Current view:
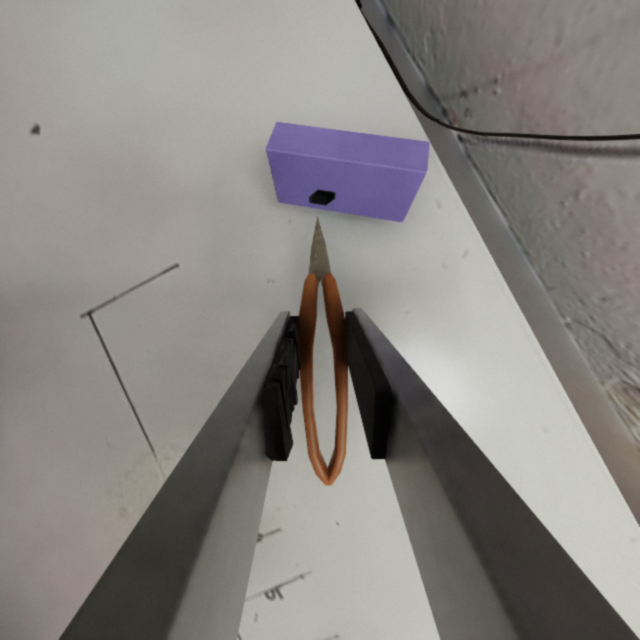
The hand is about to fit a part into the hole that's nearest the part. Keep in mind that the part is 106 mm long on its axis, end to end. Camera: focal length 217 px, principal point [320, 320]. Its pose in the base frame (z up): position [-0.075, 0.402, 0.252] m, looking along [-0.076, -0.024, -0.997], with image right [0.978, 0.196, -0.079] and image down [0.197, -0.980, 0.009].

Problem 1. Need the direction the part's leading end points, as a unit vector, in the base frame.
[-0.25, 0.96, -0.13]

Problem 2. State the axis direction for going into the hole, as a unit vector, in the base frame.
[0.00, 0.95, -0.32]

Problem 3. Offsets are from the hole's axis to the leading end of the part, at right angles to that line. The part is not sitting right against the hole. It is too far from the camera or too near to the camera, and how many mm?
Too near to the camera, by 1.6 mm.

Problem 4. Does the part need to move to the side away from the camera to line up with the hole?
Yes

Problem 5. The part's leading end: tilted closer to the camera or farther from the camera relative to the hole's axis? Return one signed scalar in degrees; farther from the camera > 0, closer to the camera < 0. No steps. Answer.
-8

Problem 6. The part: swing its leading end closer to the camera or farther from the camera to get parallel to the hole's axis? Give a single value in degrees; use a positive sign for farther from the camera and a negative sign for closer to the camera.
8

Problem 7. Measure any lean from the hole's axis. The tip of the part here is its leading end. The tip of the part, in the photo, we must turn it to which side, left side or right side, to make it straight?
right

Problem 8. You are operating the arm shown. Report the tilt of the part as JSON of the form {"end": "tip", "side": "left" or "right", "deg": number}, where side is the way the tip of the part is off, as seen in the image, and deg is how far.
{"end": "tip", "side": "left", "deg": 16}

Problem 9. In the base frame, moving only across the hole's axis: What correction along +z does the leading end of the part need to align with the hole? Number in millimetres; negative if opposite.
-1.4
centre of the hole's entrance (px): [321, 197]
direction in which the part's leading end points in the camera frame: [-0.04, -0.99, 0.12]
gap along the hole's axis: 12.5 mm
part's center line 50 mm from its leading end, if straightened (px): [288, 324]
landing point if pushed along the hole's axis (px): [323, 195]
